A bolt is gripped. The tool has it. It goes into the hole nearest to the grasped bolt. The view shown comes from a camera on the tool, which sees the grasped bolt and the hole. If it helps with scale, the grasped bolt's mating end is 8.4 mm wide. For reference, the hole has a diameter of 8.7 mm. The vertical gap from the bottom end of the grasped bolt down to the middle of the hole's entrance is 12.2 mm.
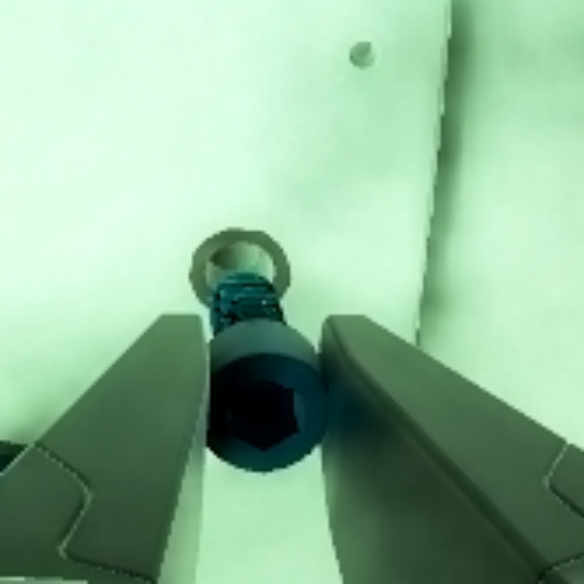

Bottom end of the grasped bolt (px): (243, 303)
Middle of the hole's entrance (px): (239, 274)
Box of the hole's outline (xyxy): [205, 242, 274, 304]
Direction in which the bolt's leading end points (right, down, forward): [0.03, -0.29, 0.96]
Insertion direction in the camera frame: [0.03, -0.37, 0.93]
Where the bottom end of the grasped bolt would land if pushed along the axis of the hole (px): (237, 258)
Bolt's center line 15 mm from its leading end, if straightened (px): (252, 369)
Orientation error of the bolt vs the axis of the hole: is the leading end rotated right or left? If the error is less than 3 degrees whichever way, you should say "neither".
neither
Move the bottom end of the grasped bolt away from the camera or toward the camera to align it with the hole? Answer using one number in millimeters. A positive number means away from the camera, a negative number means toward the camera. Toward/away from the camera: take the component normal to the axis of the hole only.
+2.2
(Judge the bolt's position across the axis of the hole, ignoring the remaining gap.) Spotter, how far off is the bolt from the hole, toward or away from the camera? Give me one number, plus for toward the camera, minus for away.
+2.2 mm
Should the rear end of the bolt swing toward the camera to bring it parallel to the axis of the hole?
No
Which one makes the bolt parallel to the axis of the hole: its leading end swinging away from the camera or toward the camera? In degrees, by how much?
5 degrees toward
